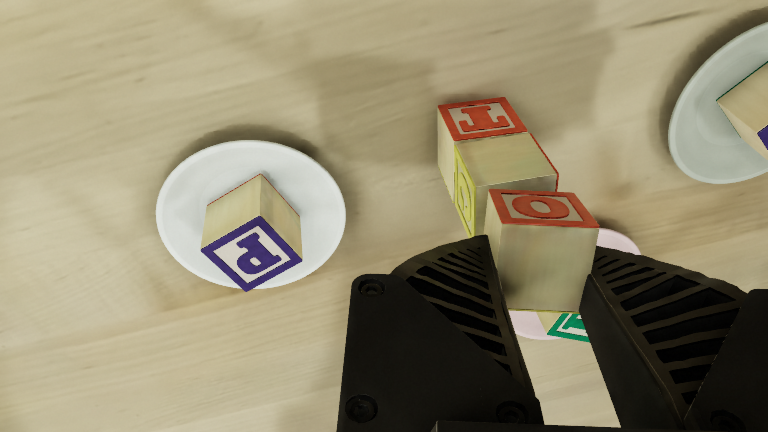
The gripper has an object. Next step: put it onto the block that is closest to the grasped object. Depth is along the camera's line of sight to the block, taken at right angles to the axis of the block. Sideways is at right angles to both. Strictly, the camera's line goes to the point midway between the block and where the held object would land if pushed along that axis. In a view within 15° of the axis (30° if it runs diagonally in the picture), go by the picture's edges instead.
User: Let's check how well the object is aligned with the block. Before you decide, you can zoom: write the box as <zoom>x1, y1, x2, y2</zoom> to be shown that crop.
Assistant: <zoom>410, 150, 610, 350</zoom>
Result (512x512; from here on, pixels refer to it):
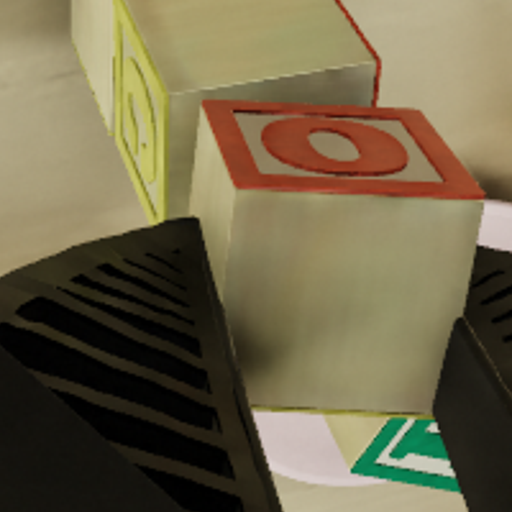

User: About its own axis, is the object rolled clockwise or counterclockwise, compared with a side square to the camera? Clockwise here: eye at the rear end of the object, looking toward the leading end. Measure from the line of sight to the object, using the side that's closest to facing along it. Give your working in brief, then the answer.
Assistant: Across its leading end, its midline runs from (189, 202) to (402, 212)
Square to the camera, that would run from (197, 250) to (396, 162)
So it's rolled about 30° clockwise
Answer: clockwise

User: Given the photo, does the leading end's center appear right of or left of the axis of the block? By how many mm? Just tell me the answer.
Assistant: right, 0.2 mm

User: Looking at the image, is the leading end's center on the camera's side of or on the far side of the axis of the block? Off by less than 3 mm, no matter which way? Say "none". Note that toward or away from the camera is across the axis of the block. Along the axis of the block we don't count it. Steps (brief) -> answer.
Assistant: Leading end at (295, 207), block at (269, 162)
Gap along the axis ≈ 8.1 mm
Pushed straight on, it lands at (276, 171)
Its miss has a component of 10.7 px away from the camera
Scale that way ≈ 5.28 px/mm
Offset = 10.7 / 5.28 = 2.0 mm
Answer: none

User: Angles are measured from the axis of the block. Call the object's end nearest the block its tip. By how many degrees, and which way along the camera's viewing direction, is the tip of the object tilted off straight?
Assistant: 18° away from the camera

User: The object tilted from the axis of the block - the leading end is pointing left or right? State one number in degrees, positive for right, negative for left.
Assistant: +1

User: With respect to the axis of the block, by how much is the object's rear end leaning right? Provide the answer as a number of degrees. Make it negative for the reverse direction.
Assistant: -1

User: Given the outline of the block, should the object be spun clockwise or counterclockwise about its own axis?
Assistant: counterclockwise

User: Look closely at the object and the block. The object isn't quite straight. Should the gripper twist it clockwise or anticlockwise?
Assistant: anticlockwise

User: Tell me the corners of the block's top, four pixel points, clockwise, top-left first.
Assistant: (166, 96), (382, 61), (363, 223), (165, 256)

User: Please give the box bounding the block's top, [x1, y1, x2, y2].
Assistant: [165, 61, 382, 256]

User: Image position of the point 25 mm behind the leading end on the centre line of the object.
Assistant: (335, 290)

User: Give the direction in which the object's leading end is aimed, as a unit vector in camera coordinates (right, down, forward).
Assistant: [0.03, -0.38, 0.92]

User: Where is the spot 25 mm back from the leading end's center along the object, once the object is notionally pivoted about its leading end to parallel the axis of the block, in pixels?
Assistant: (363, 333)
